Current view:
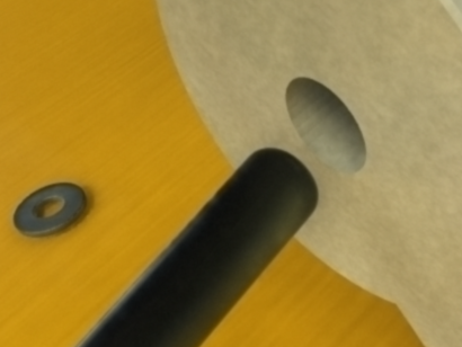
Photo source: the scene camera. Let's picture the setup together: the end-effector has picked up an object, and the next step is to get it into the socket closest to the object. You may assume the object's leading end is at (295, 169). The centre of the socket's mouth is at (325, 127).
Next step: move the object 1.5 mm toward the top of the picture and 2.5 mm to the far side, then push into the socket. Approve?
No. That move goes the wrong way. Tilt the object's tail end 8° toward the top of the picture, pivoting on its leading end. Shift the object 1.5 mm toward the top of the picture and 2.5 mm to the near side. Then guide it straight in.

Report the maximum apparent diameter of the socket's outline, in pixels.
113 px

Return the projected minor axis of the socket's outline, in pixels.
55 px

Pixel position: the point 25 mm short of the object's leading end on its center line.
(160, 322)

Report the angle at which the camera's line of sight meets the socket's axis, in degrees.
60°

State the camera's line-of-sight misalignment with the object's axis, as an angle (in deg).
64°

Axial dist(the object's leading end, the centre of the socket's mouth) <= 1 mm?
No

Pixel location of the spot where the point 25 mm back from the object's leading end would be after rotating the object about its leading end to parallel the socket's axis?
(138, 300)

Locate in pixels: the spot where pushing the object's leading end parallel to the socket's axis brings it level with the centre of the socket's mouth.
(325, 144)
